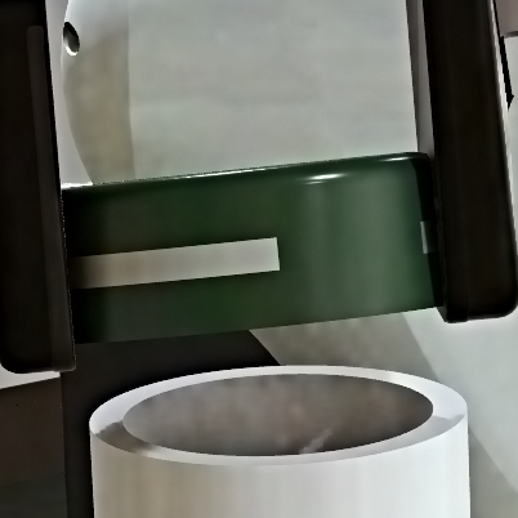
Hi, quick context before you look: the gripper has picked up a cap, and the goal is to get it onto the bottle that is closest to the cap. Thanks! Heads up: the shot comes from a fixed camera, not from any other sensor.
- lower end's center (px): [257, 323]
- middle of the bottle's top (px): [277, 413]
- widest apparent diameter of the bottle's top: 376 px
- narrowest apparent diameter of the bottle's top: 98 px
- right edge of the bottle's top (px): [468, 405]
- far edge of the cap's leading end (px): [260, 317]
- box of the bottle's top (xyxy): [89, 366, 464, 465]
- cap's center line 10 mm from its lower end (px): [247, 221]
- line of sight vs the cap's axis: 88°
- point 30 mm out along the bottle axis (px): [265, 118]
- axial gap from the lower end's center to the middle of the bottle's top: 10.3 mm
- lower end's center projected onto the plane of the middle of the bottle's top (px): [261, 423]
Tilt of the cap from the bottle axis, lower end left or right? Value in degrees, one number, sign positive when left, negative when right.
-3
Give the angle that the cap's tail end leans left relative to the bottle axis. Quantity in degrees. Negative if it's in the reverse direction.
+3
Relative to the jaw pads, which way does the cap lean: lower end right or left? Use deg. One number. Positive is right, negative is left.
0
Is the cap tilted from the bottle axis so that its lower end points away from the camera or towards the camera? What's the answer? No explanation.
towards
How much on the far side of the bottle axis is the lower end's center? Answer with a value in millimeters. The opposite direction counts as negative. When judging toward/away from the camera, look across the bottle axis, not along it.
-3.5
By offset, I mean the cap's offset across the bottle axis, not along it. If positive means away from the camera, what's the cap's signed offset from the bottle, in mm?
-3.5 mm
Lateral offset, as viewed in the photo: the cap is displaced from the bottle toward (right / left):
Left
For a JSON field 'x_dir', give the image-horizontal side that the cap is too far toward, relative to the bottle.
left
